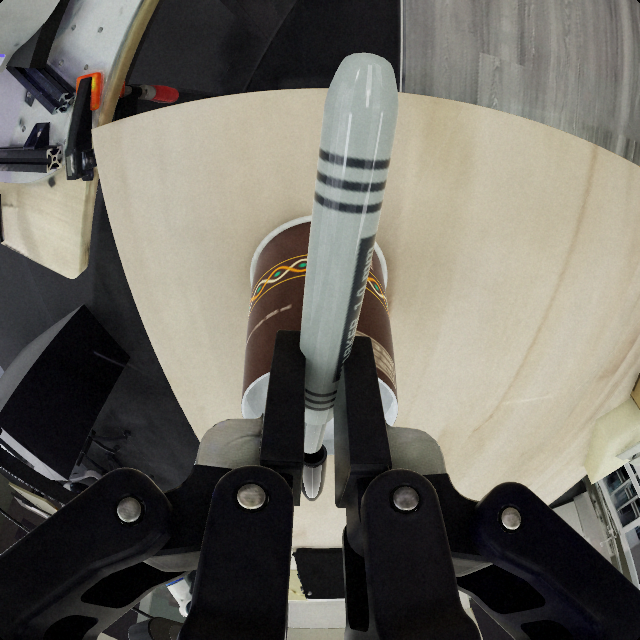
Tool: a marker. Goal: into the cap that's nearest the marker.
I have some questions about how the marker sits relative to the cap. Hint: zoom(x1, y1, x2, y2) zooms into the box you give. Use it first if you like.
zoom(220, 370, 370, 520)
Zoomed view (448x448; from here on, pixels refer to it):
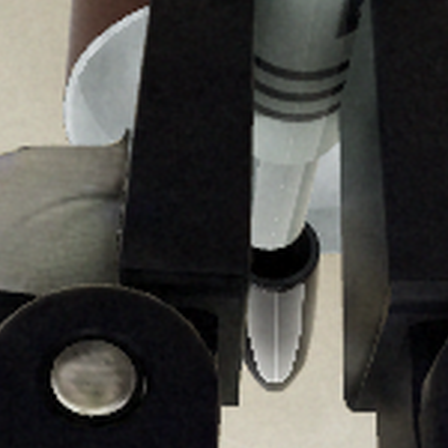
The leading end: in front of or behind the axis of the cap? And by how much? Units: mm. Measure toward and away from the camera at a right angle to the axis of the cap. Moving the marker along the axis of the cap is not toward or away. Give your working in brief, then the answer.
Leading end at (268, 217), cap at (274, 247)
Gap along the axis ≈ 13.4 mm
Pushed straight in, it lands at (269, 266)
Its miss has a component of 19.4 px toward the viewer
Scale that way ≈ 6.19 px/mm
Offset = 19.4 / 6.19 = 3.1 mm
Answer: In front, 3.1 mm
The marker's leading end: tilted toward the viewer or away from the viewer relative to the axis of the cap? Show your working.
If it were straight, the marker would be seen about 31° from end-on
It's seen about 24° from end-on
Its tail end leans 31 - 24 = 7° toward the viewer, so its leading end points away from the viewer
Answer: Away
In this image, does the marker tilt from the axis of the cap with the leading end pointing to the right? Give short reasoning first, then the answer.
Leading end at (268, 217)
30 mm back along its center line: (288, 94)
If it were straight, that would be at (266, 63)
The difference has a component of 21.2 px to the right
At about 10.03 px/mm, that's 21.2 / 10.03 = 2.1 mm
Its tail end leans asin(2.1 / 30) = 4° that way, so its leading end points to the left
Answer: No
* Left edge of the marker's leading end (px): (232, 216)
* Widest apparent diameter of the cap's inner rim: 75 px
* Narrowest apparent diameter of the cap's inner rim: 63 px
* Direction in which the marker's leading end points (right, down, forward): [-0.09, 0.73, 0.68]
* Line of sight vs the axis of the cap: 30°
